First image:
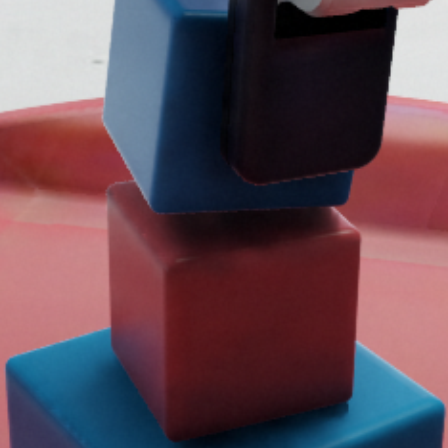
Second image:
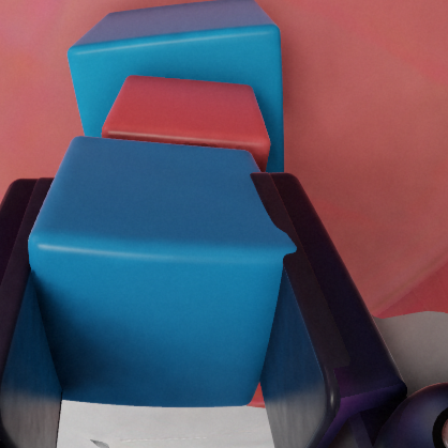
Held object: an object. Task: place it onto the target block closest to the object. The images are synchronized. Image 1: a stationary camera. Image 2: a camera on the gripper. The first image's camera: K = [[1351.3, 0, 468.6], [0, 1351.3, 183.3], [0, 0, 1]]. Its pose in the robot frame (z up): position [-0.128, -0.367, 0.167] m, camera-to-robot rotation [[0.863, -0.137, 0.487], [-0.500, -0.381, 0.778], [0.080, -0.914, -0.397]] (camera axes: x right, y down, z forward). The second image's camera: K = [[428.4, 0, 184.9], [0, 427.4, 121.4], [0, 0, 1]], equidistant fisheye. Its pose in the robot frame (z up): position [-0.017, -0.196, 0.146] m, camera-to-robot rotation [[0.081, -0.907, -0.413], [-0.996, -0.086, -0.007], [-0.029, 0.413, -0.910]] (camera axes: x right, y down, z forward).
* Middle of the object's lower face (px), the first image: (222, 166)
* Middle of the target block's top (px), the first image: (231, 205)
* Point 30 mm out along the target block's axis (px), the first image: (233, 7)
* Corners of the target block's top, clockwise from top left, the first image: (103, 180), (284, 156), (365, 230), (167, 264)
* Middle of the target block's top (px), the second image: (180, 205)
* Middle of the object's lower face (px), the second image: (154, 217)
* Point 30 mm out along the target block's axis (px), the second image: (171, 339)
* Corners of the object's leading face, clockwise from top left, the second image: (72, 131), (252, 147), (223, 284), (71, 274)
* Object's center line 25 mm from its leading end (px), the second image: (157, 322)
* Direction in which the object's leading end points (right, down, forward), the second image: [-0.07, -0.33, 0.94]
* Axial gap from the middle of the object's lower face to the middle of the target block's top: 4.5 mm
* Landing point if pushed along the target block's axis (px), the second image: (157, 203)
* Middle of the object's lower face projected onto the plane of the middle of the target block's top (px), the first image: (222, 193)
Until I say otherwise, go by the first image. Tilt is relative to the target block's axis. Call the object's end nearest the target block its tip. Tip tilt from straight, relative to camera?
3° away from the camera.
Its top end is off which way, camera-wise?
Toward the camera.
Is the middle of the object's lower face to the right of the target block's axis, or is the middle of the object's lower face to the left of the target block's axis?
Left
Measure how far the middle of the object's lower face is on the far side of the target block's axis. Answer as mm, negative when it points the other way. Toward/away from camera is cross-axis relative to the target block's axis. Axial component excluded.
+4.0
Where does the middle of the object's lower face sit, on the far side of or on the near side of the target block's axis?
Far side
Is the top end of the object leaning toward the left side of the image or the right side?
Right side
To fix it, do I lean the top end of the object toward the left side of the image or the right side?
Left side
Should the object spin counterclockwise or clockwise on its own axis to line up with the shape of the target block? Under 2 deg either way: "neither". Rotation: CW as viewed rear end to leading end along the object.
Counterclockwise
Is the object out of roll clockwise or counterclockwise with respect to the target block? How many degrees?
Clockwise, 2 deg
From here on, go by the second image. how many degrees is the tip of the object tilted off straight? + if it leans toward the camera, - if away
-5°
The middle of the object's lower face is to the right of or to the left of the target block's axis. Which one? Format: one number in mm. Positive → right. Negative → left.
-4.2
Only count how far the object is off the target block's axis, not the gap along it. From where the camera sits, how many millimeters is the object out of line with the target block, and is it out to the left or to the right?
4.2 mm, to the left
